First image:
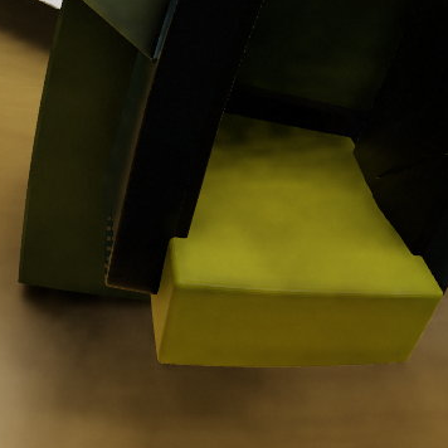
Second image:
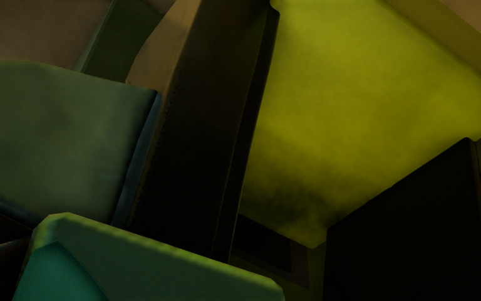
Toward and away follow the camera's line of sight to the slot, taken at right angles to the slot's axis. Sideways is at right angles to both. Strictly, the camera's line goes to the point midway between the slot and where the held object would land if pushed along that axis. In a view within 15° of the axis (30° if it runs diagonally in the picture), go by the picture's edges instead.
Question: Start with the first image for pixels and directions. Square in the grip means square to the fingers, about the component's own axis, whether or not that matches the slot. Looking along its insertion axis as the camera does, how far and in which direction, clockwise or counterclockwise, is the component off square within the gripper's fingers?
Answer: It's 3° counterclockwise off square in the fingers.

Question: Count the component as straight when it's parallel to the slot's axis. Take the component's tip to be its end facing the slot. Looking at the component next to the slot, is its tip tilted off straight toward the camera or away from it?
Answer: Its tip is tilted off away from the camera.
